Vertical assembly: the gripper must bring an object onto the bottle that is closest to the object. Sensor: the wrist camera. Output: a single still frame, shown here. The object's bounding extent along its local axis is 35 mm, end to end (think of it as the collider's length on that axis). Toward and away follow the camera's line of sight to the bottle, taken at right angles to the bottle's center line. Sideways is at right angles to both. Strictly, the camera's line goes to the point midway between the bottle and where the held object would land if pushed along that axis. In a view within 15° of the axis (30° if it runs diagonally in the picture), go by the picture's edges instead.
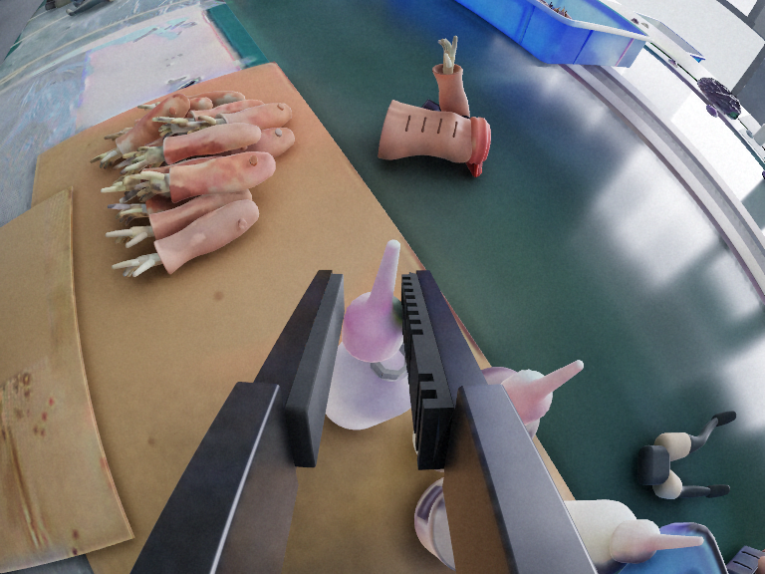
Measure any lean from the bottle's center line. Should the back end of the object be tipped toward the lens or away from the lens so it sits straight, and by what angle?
Toward the lens, 13°
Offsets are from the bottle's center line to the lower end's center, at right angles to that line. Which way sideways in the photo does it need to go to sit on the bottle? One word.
right
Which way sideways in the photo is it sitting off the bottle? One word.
left
